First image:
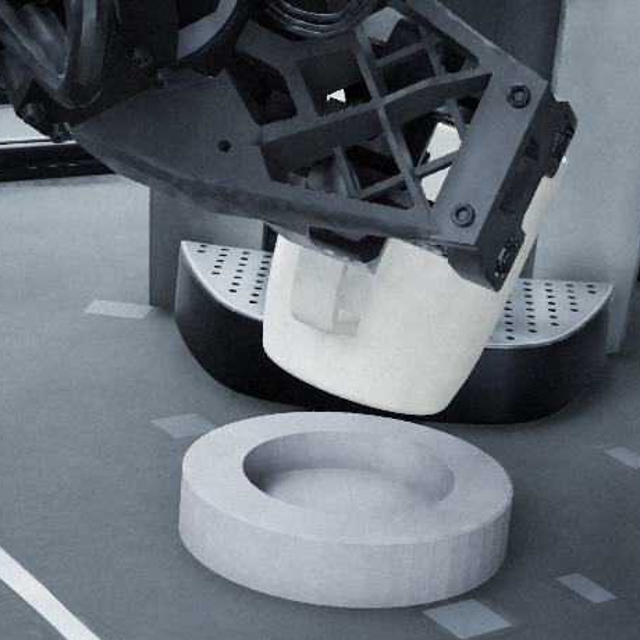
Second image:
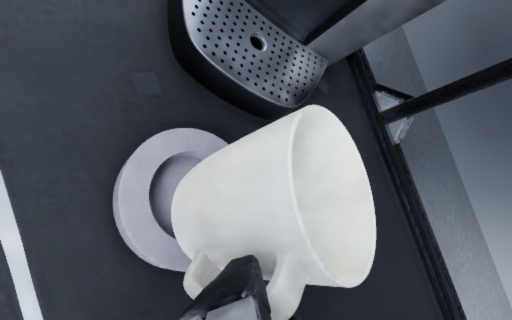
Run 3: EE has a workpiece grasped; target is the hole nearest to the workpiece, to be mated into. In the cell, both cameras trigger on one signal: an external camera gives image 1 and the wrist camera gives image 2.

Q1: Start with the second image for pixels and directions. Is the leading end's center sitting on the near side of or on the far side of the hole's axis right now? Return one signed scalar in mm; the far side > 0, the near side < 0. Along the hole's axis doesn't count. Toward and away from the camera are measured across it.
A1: -12.0
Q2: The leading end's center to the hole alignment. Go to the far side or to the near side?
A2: far side
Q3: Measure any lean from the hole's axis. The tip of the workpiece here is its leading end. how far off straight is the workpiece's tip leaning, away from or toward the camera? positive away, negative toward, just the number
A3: -15°
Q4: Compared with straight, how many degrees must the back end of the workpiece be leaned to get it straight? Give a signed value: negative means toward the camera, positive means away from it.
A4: -15°
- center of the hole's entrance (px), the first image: (349, 471)
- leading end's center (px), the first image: (353, 379)
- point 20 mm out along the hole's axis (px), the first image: (354, 415)
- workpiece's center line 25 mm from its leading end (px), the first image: (379, 305)
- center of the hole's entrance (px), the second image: (196, 195)
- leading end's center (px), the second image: (211, 215)
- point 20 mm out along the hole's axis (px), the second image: (207, 191)
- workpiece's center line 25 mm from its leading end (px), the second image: (240, 209)
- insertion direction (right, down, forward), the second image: [-0.56, 0.24, 0.79]
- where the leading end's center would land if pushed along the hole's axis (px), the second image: (187, 220)
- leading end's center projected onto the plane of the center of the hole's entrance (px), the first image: (342, 495)
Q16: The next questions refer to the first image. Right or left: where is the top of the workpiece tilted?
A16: right
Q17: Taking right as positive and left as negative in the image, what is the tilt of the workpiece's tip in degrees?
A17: -14°
